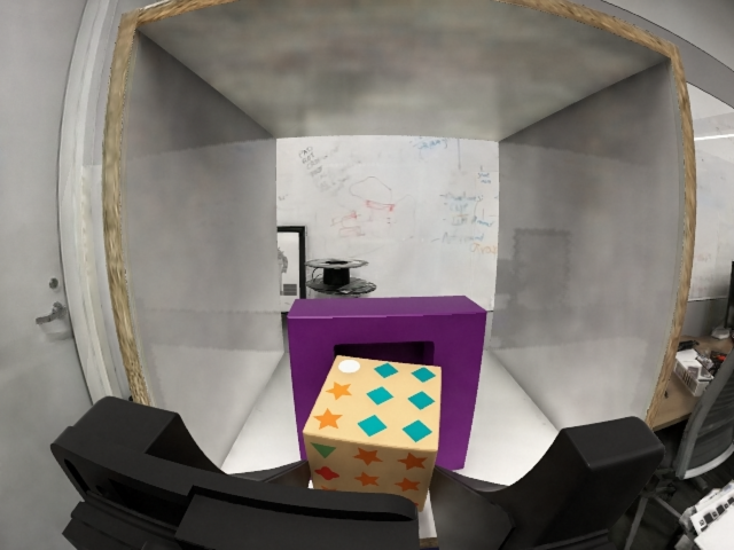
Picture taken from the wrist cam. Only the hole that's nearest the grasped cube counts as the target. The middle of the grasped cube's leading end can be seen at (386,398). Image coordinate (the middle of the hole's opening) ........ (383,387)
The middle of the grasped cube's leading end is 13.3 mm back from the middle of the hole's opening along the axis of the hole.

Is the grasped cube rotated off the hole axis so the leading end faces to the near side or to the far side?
Near side
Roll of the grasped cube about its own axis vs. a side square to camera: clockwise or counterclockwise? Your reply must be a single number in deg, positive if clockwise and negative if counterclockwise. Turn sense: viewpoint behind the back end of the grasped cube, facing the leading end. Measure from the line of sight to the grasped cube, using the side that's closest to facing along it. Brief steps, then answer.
Across its leading end, its midline runs from (339,391) to (435,403)
Square to the camera, that would run from (339,387) to (434,406)
So it's rolled about 6° counterclockwise
Answer: -6
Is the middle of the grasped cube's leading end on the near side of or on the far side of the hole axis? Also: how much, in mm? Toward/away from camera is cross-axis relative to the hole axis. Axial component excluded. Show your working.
Leading end at (386,398), hole at (383,387)
Gap along the axis ≈ 13.3 mm
Pushed straight in, it lands at (383,387)
Its miss has a component of 0.8 px to the near side
Scale that way ≈ 1.37 px/mm
Offset = 0.8 / 1.37 = 0.6 mm
Answer: Near side, 0.6 mm
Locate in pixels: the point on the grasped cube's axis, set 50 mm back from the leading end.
(371,466)
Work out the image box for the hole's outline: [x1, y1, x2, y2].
[332, 340, 435, 428]
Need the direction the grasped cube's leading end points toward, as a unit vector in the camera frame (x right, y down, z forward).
[0.19, -0.38, 0.90]
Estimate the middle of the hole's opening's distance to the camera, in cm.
21.5 cm
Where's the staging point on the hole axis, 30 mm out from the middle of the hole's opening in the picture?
(390,414)
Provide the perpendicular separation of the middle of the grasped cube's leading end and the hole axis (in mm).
0.6 mm
